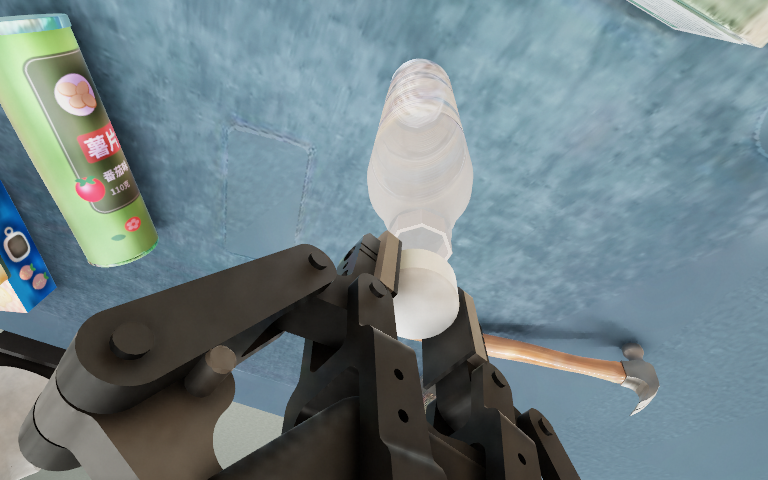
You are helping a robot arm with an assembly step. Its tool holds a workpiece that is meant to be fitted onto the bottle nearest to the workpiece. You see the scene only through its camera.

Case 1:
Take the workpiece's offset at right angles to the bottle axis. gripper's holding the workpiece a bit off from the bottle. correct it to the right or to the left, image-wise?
to the right

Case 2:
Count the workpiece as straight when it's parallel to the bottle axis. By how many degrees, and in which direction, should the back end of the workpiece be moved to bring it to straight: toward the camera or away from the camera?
7°, away from the camera

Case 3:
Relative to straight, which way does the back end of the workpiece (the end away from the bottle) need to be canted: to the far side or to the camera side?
Far side

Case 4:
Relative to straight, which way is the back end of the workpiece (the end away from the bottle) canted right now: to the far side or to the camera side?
Camera side

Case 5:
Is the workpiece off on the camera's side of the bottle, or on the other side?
the other side

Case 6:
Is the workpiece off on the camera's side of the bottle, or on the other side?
the other side
